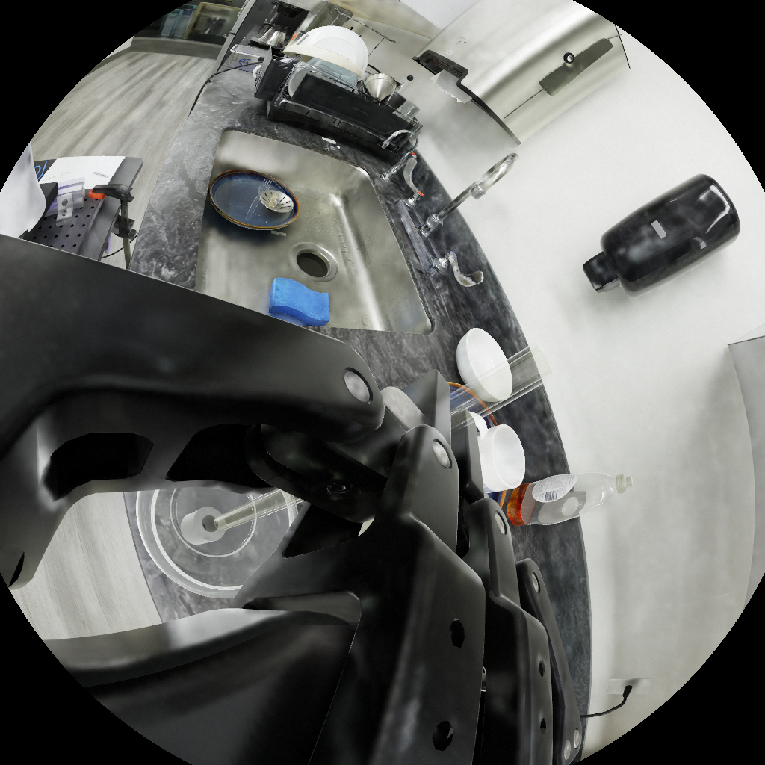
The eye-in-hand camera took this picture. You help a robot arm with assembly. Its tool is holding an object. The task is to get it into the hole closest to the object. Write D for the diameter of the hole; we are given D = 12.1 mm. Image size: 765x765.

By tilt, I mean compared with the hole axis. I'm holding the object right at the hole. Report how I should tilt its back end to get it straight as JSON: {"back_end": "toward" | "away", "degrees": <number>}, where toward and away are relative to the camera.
{"back_end": "away", "degrees": 2}
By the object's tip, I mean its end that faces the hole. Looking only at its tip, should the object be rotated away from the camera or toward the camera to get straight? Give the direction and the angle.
Toward the camera, 2°
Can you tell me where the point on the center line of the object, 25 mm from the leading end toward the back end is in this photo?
[233, 518]
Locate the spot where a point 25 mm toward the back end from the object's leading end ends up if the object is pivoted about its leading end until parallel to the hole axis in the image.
[234, 518]
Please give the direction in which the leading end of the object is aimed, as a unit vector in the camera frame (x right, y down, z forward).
[-0.73, 0.49, 0.47]
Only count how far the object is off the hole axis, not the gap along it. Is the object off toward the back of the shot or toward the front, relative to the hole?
Toward the back
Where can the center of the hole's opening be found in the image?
[210, 523]
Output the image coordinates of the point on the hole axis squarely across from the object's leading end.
[210, 523]
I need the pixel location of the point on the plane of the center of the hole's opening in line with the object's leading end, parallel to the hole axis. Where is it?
[220, 523]
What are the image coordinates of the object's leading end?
[220, 523]
